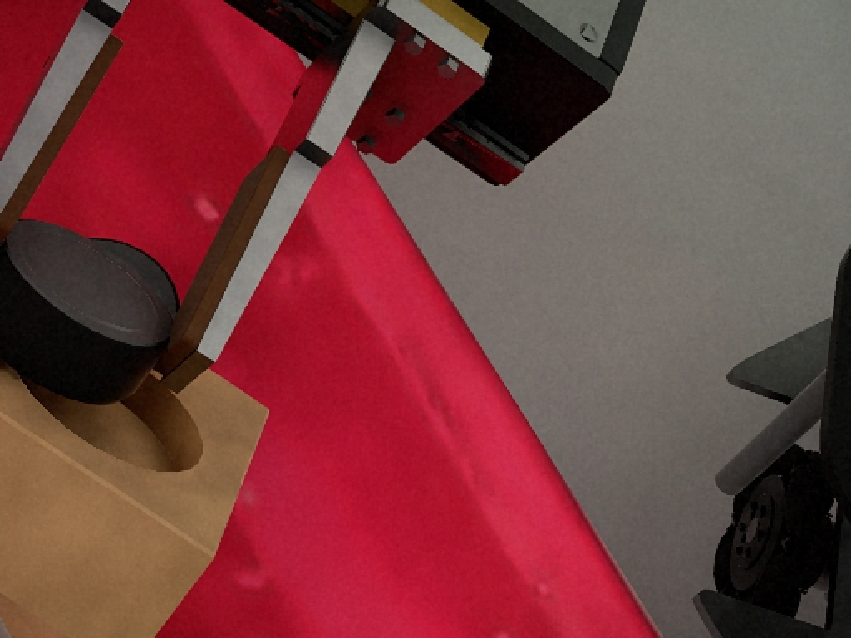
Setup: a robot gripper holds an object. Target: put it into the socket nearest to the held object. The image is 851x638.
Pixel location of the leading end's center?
(48, 341)
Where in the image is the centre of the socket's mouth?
(109, 396)
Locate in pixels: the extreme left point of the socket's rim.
(14, 334)
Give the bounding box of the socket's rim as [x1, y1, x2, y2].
[10, 325, 202, 471]
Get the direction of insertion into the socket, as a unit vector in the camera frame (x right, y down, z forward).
[-0.58, 0.76, 0.28]
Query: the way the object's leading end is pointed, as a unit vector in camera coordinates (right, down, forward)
[-0.59, 0.75, 0.29]
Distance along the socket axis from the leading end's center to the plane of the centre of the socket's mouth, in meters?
0.001 m
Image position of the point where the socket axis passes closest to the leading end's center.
(112, 391)
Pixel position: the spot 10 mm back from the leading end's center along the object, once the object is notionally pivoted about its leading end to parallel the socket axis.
(78, 297)
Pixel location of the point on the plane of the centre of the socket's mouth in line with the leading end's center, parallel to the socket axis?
(44, 346)
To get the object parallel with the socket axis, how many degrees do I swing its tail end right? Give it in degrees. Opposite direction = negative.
-1
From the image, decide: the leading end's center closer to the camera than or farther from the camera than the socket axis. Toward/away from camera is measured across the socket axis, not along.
Farther
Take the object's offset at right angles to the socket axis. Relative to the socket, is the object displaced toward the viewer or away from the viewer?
Away from the viewer
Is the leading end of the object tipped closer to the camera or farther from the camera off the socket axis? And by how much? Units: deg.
Farther, 1°
